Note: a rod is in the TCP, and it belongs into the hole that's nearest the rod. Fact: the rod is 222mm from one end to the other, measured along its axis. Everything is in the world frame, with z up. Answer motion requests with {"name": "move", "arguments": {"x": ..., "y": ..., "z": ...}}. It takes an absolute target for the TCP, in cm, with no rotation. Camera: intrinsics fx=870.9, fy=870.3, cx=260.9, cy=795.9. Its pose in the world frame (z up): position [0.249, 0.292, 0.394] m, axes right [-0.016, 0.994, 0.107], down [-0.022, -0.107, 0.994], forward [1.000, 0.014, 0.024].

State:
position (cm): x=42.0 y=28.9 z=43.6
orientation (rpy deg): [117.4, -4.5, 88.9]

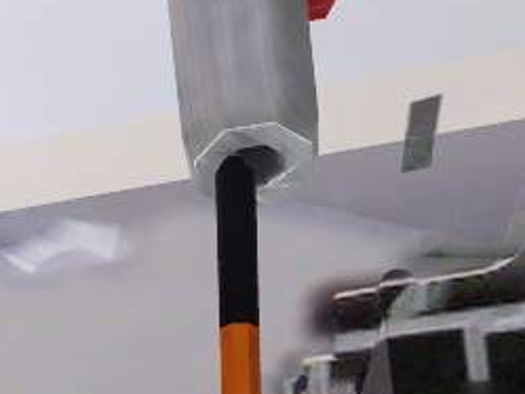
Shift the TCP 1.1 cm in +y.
{"name": "move", "arguments": {"x": 42.0, "y": 30.0, "z": 43.6}}
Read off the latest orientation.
[117.4, -4.5, 88.9]
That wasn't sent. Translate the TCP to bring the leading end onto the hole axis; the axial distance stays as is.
{"name": "move", "arguments": {"x": 42.6, "y": 29.3, "z": 43.6}}
